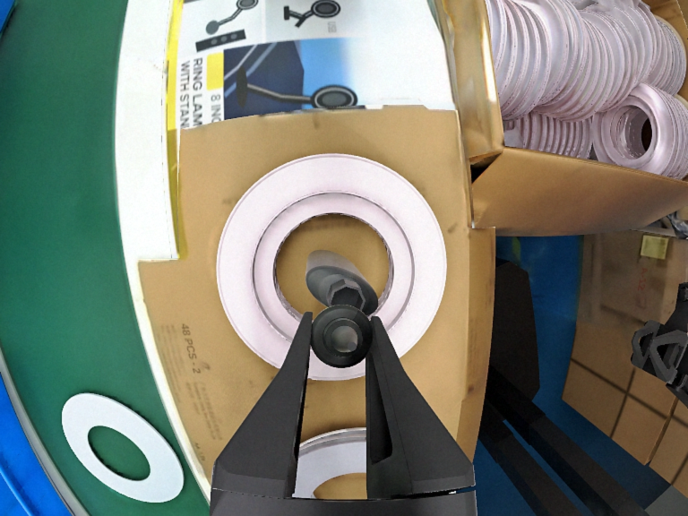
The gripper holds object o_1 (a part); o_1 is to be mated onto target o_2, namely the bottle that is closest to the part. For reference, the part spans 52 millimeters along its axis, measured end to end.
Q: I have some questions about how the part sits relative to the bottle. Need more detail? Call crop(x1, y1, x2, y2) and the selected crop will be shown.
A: crop(200, 230, 430, 460)
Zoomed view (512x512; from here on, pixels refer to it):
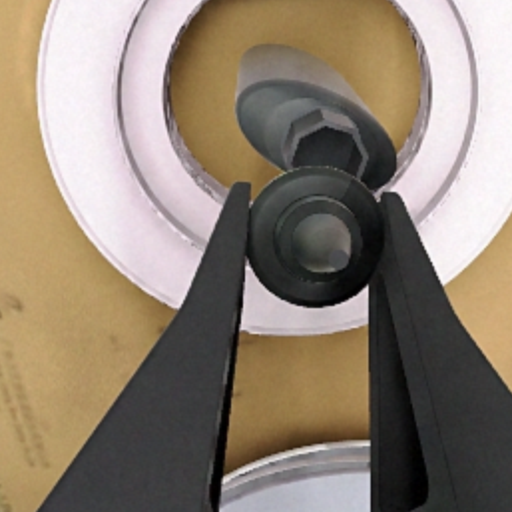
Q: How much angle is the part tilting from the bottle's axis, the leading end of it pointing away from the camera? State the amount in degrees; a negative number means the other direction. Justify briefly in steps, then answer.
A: If it were straight, the part would be seen about 23° from end-on
It's seen about 6° from end-on
Its rear end leans 23 - 6 = 17° toward the camera, so its leading end points away from the camera
Answer: +17
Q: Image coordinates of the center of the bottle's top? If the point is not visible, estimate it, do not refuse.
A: (327, 160)
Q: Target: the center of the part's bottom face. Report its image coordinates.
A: (310, 232)
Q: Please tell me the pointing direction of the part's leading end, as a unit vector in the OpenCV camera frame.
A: [-0.08, 0.17, 0.98]
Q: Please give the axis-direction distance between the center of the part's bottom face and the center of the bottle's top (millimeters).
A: 37.5 mm
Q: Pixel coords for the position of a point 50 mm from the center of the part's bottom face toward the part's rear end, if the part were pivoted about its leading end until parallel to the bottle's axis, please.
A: (343, 368)
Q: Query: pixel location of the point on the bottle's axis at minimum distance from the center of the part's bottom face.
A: (348, 213)
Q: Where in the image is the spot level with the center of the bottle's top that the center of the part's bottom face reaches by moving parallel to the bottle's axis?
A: (297, 175)
